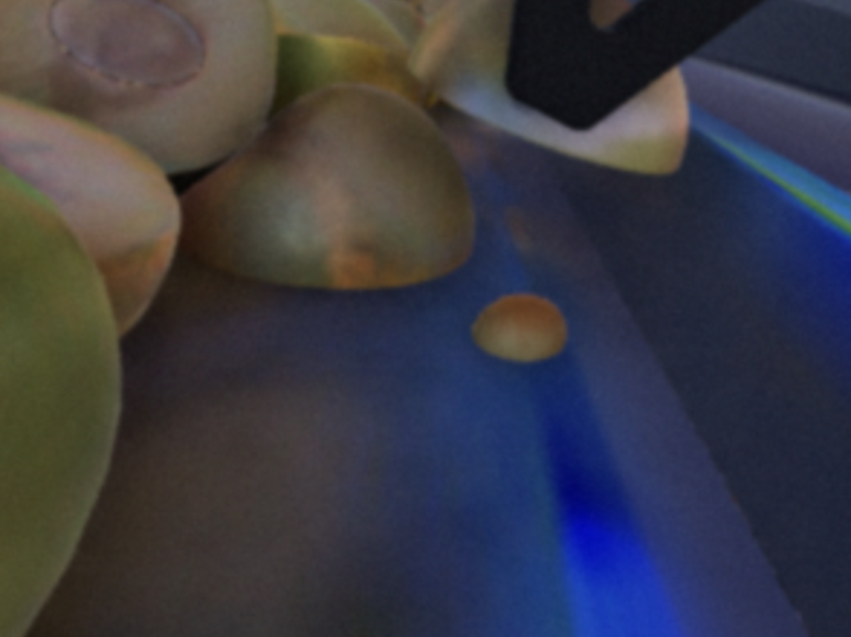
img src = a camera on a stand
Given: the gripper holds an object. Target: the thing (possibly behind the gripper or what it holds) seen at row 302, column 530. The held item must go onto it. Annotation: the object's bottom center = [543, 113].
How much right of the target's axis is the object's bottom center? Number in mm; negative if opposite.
-9.0
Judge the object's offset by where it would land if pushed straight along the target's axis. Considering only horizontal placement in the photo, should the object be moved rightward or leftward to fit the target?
It should be moved rightward.
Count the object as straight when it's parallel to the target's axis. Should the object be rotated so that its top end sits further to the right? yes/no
no
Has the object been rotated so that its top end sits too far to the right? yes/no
yes
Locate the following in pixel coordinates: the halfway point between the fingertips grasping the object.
[520, 80]
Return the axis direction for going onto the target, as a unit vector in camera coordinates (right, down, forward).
[-0.26, 0.90, 0.35]
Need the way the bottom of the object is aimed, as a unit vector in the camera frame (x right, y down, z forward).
[-0.34, 0.88, 0.33]
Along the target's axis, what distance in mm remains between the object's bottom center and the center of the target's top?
40.0 mm
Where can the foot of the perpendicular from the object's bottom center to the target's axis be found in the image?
[586, 128]
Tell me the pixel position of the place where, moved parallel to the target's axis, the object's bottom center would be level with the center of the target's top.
[492, 285]
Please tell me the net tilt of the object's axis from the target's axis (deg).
5°
